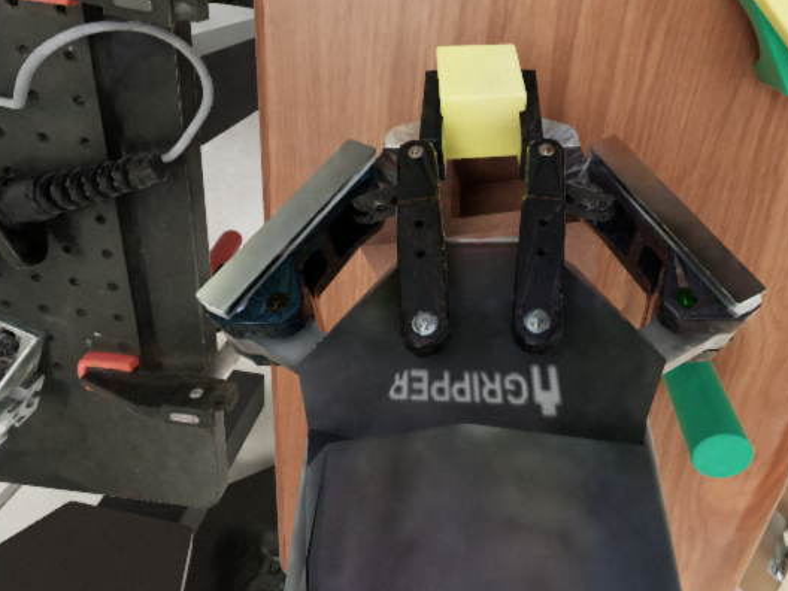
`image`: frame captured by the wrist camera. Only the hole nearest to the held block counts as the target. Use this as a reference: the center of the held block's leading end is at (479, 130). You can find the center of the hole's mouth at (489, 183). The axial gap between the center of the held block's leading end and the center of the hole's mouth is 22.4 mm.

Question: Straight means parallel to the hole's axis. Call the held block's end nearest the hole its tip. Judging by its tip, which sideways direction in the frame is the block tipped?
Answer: Left

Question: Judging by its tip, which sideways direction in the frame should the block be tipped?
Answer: Right

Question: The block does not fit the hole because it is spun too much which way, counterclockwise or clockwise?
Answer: counterclockwise

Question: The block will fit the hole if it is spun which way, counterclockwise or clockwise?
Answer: clockwise

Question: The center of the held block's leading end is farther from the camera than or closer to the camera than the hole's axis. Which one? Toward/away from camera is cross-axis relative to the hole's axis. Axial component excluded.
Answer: Farther

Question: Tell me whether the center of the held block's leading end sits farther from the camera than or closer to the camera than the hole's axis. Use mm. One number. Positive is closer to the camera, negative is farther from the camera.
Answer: -7

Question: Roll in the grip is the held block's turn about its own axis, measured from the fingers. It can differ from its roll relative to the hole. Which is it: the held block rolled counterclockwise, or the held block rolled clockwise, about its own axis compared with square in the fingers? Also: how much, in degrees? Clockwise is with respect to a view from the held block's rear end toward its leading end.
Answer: 5° counterclockwise

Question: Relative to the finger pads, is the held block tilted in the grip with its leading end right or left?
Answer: Left

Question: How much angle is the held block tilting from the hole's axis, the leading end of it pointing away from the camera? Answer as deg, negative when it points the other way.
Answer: 4

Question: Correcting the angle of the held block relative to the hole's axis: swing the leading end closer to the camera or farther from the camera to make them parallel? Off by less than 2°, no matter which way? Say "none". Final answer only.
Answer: Closer

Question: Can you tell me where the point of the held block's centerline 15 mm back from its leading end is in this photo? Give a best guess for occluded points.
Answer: (480, 100)

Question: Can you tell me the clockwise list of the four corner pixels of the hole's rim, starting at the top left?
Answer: (452, 159), (525, 150), (531, 209), (449, 219)

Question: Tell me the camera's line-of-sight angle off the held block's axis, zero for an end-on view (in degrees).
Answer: 46

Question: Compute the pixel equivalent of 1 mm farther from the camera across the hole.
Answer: 1.8

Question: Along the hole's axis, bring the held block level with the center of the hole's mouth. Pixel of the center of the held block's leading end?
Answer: (488, 170)
